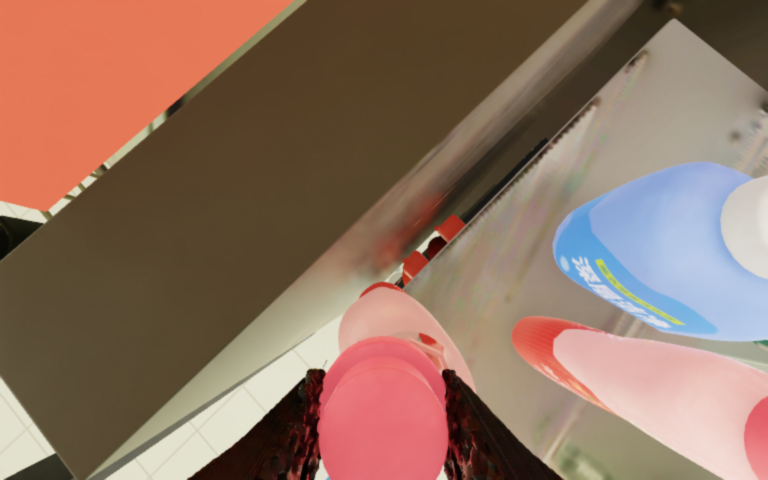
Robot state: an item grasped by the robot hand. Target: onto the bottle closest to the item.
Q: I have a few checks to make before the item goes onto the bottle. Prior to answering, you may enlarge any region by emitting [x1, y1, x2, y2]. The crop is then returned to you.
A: [260, 230, 510, 480]
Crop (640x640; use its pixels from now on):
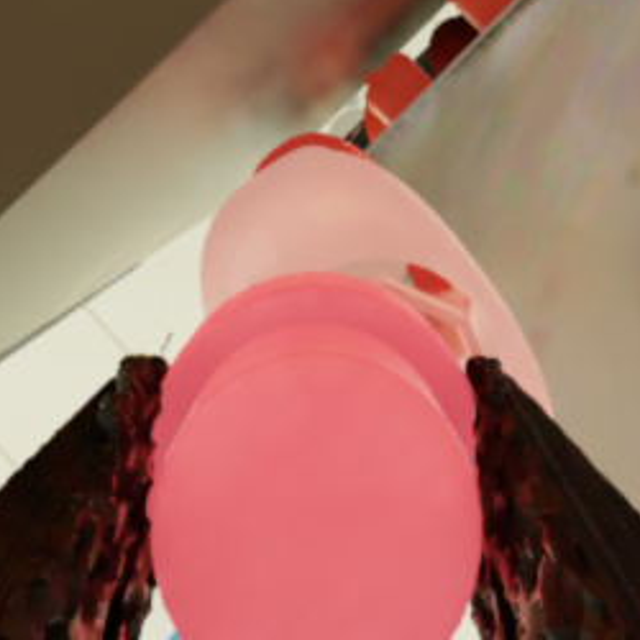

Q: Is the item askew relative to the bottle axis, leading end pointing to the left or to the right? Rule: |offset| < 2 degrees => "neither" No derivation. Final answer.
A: neither

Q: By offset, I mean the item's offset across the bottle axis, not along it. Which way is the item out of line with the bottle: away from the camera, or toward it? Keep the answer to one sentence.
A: It is out of line toward the camera.

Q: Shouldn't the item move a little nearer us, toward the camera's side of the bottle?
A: No

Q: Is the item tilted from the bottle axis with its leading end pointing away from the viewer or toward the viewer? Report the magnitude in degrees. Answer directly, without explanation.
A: 3 degrees away

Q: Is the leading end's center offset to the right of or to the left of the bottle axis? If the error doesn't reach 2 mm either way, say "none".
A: Left

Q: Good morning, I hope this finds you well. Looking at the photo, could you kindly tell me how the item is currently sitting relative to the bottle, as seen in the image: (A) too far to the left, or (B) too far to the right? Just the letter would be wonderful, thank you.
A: A

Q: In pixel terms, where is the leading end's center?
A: (315, 436)

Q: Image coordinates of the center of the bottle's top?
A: (384, 406)

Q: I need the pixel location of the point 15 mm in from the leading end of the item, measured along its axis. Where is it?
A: (316, 480)

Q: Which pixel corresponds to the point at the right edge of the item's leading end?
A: (472, 419)

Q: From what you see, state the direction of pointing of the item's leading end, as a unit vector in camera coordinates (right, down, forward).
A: [-0.01, 0.20, 0.98]

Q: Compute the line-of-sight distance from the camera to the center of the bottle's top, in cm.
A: 11.7 cm

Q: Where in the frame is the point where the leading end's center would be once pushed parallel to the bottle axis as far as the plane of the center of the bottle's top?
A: (316, 403)
